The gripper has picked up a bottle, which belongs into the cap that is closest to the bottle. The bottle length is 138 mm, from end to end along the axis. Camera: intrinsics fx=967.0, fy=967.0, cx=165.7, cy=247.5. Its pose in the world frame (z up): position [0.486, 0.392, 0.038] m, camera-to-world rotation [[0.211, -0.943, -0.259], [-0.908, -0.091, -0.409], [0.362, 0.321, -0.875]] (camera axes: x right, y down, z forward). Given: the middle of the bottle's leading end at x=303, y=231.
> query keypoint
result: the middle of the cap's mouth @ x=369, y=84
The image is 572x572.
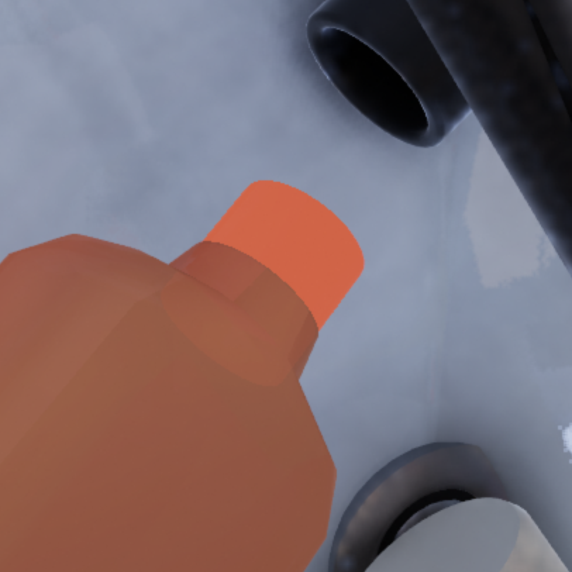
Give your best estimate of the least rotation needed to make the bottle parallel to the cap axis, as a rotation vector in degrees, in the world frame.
[-10, -13, 3]

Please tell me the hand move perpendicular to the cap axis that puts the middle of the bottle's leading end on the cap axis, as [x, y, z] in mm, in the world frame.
[2.5, 3.9, -9.9]

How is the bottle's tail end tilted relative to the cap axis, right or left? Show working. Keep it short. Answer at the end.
Leading end at x=303, y=231
50 mm back along its center line: x=109, y=478
If it were straight, that would be at x=82, y=454
The difference has a component of 32.5 px right
At about 6.68 px/mm, that's 32.5 / 6.68 = 4.9 mm
Its tail end leans asin(4.9 / 50) = 6° that way, so its leading end points left
=> Right

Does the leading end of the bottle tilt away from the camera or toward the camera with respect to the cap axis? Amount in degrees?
16 degrees away

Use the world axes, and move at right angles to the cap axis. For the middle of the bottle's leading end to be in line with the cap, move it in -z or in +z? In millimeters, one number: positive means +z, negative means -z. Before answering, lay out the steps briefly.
Move right ≈ -9.2 mm, along [-0.50, -0.68, 0.53]
Move away from the camera ≈ 5.9 mm, along [-0.35, -0.40, -0.85]
z: -9.2 × 0.53 + 5.9 × -0.85 = -9.9 mm
=> -9.9

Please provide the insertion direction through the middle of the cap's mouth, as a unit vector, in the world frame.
[0.79, -0.61, -0.04]

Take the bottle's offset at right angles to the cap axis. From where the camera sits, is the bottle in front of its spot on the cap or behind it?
in front

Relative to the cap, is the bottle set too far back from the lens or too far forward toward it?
Too far forward toward the lens, 5.9 mm.

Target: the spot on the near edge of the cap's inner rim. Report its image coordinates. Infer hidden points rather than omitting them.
x=387, y=64

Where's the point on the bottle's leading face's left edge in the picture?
x=248, y=185

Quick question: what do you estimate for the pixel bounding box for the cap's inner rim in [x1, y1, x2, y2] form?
[316, 29, 425, 137]

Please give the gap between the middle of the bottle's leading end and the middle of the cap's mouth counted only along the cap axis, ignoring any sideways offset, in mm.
27.1

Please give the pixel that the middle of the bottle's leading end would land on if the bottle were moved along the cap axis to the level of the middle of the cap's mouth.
x=418, y=114
